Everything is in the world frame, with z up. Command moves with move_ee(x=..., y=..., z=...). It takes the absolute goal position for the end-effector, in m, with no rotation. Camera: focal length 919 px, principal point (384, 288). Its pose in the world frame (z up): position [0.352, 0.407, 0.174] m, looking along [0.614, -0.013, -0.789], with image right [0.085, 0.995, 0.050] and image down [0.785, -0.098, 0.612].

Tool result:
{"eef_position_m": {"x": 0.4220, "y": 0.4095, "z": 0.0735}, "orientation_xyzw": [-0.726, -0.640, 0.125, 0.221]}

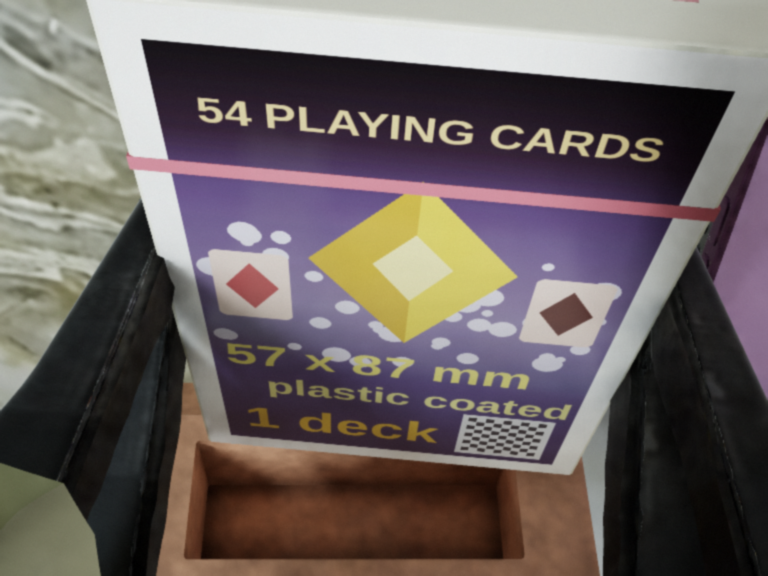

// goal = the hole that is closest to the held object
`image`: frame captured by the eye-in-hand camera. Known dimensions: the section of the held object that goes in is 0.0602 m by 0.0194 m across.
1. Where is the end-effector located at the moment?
{"x": 0.4220, "y": 0.4095, "z": 0.0735}
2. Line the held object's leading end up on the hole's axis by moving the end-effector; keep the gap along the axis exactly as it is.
move_ee(x=0.4219, y=0.4037, z=0.0755)
